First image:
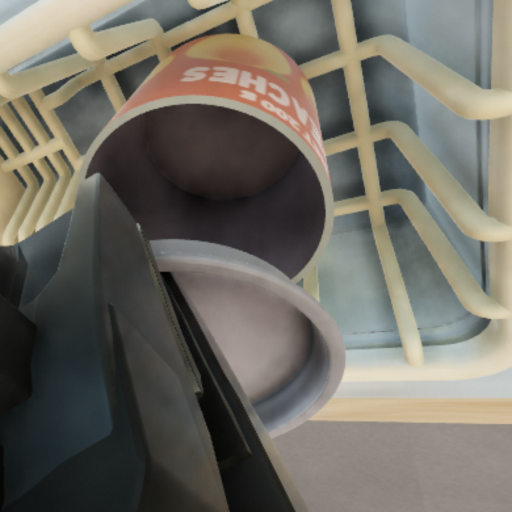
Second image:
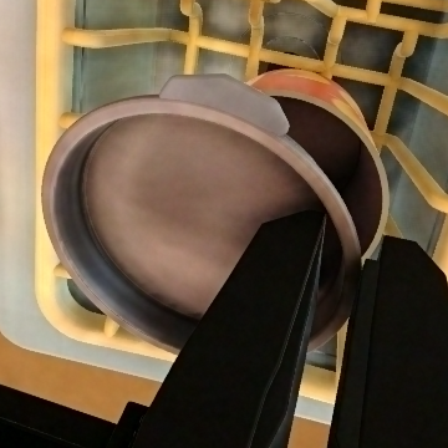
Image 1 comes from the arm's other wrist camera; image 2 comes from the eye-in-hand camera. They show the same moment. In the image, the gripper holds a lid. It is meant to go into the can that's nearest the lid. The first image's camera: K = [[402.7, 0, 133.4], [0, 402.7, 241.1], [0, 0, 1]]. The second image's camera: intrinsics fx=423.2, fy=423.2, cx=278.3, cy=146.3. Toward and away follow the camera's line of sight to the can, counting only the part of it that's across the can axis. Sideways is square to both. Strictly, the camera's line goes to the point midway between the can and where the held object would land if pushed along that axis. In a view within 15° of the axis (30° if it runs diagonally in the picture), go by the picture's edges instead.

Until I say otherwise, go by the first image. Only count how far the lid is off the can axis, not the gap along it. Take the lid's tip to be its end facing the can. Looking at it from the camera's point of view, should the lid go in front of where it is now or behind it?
front
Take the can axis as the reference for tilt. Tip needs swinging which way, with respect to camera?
Toward the camera.
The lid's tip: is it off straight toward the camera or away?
Away, by 2.8°.
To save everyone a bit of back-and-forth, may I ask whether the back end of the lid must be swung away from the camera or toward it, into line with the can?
Away
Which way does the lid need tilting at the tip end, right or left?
Right
